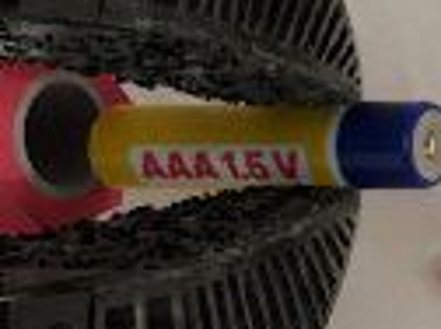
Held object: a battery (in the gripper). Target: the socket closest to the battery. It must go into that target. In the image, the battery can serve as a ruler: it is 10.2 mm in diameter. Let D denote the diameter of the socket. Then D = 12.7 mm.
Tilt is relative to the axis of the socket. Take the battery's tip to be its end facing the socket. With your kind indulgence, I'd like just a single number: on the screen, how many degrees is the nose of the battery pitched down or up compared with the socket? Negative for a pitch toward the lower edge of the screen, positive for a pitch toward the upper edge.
+3°
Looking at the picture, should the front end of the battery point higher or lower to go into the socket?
lower
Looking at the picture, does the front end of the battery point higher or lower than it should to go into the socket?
higher
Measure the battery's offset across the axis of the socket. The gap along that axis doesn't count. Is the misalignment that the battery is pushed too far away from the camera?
Yes
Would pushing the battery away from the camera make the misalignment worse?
Yes
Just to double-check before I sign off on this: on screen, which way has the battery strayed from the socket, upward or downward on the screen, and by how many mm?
Downward, 1.9 mm
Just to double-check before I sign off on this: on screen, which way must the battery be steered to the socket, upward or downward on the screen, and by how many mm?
Upward, 1.9 mm
